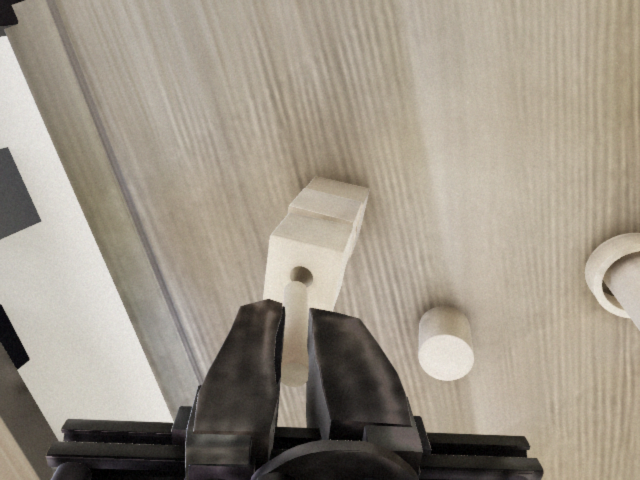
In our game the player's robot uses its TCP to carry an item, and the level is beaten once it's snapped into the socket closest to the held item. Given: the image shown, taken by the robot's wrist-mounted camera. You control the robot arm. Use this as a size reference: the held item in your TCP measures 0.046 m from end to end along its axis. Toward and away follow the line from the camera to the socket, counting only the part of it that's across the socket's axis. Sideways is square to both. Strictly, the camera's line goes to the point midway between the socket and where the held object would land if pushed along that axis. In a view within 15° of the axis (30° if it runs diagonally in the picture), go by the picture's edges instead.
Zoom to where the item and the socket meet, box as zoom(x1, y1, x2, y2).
zoom(230, 250, 330, 350)
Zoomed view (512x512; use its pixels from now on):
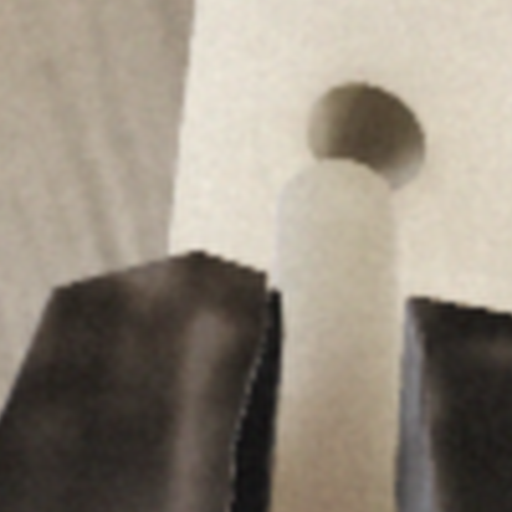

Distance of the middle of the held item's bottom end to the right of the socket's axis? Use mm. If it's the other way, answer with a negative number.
1

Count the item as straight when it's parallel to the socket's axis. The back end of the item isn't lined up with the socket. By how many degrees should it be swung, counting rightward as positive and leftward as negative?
-13°

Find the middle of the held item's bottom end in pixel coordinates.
(336,209)

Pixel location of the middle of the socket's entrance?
(365,139)

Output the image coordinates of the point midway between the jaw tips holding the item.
(334,455)

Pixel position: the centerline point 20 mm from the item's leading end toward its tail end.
(333,365)

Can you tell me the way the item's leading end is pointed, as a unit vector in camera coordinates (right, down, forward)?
[-0.04, -0.40, 0.92]

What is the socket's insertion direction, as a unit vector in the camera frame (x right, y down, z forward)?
[0.21, -0.39, 0.90]

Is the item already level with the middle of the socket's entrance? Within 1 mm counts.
No

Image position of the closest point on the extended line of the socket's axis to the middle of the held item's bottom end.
(327,211)
